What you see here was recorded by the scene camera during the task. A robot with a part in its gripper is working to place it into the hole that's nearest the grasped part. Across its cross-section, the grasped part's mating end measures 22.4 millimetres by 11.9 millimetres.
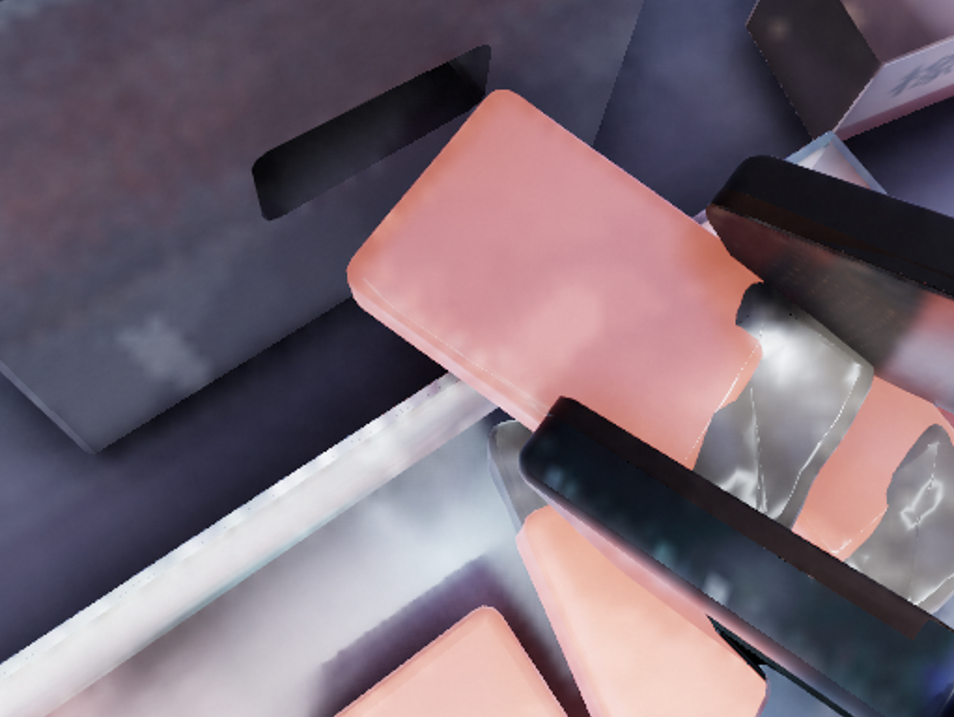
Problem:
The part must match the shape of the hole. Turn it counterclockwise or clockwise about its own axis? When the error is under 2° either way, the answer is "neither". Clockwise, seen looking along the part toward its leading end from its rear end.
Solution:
clockwise

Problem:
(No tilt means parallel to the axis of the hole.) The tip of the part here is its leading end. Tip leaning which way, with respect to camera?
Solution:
Toward the camera.

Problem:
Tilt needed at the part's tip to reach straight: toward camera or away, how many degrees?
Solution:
Away, 9°

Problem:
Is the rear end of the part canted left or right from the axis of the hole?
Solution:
right

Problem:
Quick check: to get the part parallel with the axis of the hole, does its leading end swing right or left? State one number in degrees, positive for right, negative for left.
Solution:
17
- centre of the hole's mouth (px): [379, 128]
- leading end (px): [422, 186]
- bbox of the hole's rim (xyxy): [252, 48, 491, 218]
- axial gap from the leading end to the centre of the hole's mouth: 7 mm
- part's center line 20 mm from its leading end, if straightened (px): [554, 364]
